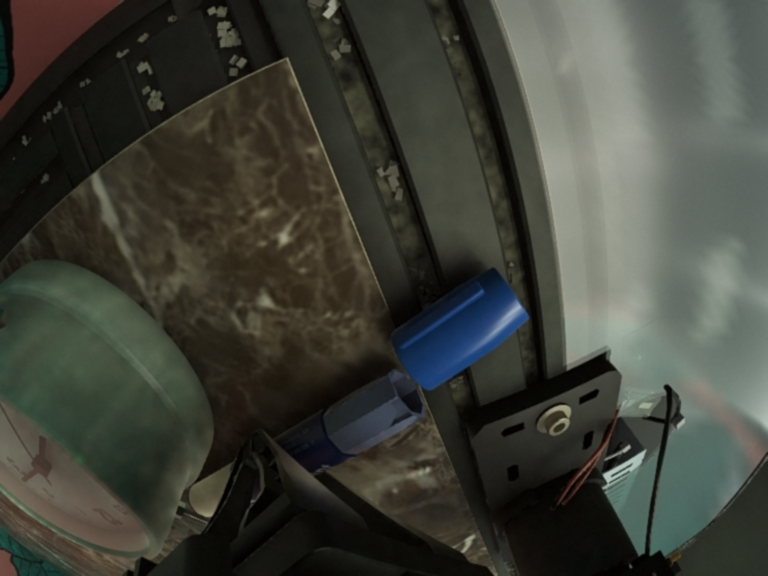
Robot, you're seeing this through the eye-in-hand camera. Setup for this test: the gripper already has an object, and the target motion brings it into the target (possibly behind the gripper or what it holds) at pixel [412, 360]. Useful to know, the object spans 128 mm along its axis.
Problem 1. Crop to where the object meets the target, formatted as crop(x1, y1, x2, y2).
crop(260, 240, 540, 520)
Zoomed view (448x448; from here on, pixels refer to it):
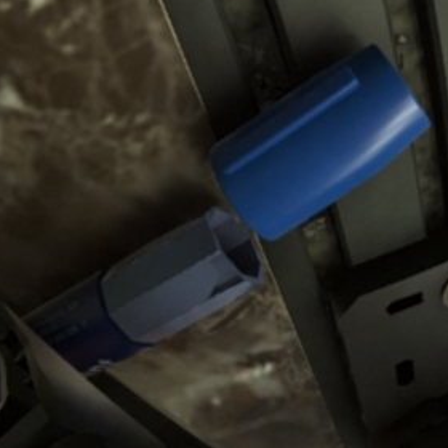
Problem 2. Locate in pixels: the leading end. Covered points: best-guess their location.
(236, 243)
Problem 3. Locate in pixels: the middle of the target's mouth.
(243, 193)
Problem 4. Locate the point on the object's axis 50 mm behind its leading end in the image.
(62, 342)
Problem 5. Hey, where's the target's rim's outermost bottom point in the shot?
(271, 237)
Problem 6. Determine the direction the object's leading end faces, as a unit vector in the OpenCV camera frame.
[0.77, -0.58, -0.26]
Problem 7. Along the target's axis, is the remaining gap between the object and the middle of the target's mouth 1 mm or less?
no
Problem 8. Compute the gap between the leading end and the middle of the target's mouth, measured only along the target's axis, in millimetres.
7.2 mm
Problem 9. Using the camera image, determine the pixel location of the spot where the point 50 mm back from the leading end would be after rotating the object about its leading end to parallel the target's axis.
(58, 344)
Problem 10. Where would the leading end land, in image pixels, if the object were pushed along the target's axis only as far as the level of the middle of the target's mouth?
(267, 224)
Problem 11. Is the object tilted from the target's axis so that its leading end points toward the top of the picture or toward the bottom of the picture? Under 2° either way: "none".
none
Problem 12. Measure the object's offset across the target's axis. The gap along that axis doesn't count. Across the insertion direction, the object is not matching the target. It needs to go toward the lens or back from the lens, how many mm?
Toward the lens, 2.1 mm.
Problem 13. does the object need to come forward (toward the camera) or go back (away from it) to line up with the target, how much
forward, 2.1 mm
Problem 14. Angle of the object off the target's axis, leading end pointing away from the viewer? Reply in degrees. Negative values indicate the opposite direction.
-2
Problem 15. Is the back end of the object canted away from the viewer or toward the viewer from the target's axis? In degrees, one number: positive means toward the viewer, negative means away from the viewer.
-2
